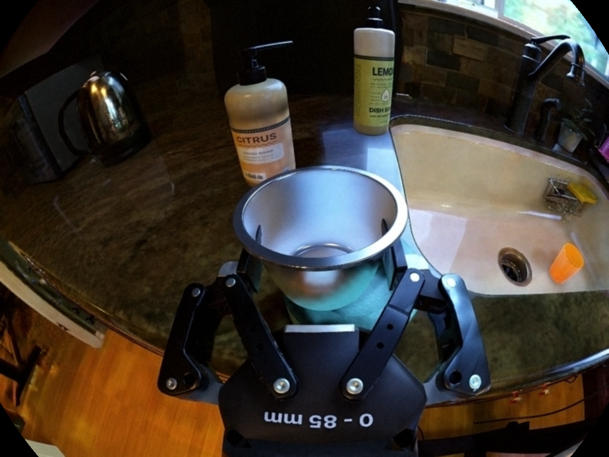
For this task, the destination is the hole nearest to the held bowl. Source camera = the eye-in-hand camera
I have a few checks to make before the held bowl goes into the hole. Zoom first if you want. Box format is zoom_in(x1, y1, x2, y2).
zoom_in(190, 110, 450, 370)
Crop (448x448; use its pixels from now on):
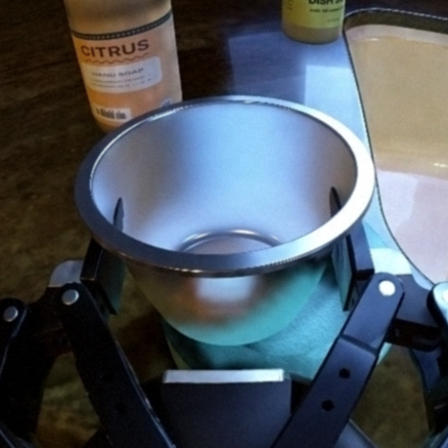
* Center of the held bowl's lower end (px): [230, 283]
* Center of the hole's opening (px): [282, 279]
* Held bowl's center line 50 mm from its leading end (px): [223, 178]
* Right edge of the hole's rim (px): [361, 283]
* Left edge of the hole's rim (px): [201, 273]
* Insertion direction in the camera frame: [0.08, 0.68, 0.73]
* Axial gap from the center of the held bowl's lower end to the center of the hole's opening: 6.6 mm
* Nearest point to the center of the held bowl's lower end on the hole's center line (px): [283, 270]
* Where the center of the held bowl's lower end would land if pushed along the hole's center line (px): [231, 292]
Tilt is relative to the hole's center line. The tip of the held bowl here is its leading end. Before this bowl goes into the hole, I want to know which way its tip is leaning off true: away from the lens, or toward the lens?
Toward the lens
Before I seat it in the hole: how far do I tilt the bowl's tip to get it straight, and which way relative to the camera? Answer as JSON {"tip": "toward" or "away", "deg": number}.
{"tip": "away", "deg": 8}
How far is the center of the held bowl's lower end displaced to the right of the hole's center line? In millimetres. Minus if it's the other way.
-20.4
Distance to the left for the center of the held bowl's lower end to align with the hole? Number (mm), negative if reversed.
-20.4
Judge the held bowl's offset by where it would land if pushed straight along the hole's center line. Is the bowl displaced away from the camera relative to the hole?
No
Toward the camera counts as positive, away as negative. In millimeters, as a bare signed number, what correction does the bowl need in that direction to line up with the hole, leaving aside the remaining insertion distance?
-7.7
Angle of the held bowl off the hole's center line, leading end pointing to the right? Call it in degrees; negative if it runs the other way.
+2
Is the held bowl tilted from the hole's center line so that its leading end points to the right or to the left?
Right
